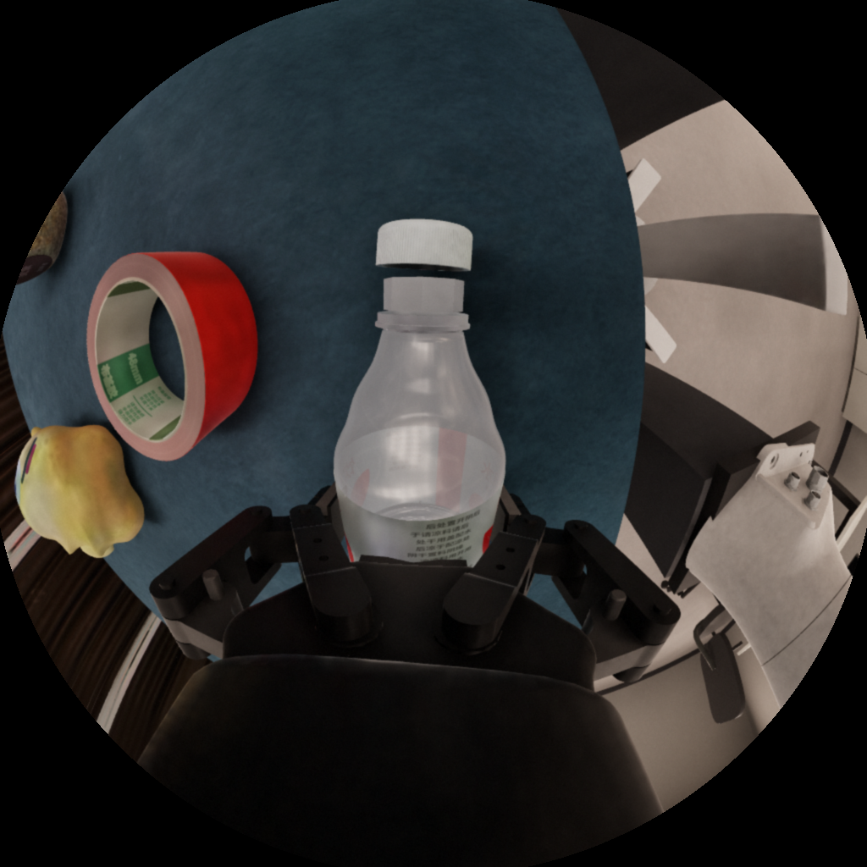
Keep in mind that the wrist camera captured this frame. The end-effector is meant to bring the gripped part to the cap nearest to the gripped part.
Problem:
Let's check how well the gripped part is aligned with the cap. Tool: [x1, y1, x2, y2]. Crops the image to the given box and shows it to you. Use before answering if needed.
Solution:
[310, 210, 590, 490]
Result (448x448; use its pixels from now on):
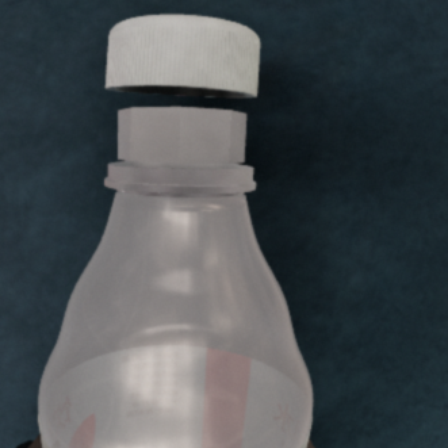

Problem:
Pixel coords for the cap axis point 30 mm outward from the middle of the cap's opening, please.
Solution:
[173, 225]

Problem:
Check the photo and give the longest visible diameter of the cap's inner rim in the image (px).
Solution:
133 px

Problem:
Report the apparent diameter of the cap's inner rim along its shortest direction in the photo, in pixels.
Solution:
8 px

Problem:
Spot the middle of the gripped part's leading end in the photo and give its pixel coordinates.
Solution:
[182, 110]

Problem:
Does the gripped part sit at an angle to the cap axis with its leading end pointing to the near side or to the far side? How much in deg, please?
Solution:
Far side, 1°

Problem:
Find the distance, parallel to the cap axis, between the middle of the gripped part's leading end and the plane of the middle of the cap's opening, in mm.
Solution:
4.2 mm

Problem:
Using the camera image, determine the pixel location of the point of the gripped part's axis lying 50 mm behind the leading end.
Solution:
[175, 331]

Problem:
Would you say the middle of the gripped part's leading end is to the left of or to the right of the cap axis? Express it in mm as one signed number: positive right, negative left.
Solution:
0.5

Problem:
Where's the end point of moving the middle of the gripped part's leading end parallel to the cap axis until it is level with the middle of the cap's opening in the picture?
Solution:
[183, 90]

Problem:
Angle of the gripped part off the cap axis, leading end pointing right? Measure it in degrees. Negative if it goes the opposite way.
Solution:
-1

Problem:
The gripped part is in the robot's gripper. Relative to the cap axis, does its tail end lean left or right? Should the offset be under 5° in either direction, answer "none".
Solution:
none

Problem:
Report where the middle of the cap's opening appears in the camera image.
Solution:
[181, 91]

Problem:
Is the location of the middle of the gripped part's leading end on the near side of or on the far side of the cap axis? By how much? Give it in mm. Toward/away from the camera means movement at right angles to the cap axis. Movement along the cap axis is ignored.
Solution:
Hard to tell from this view: somewhere between 17.0 mm to the near side and 3.0 mm to the far side. I'd look again from closer, or from another side.

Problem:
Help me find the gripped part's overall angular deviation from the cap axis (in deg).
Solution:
2°
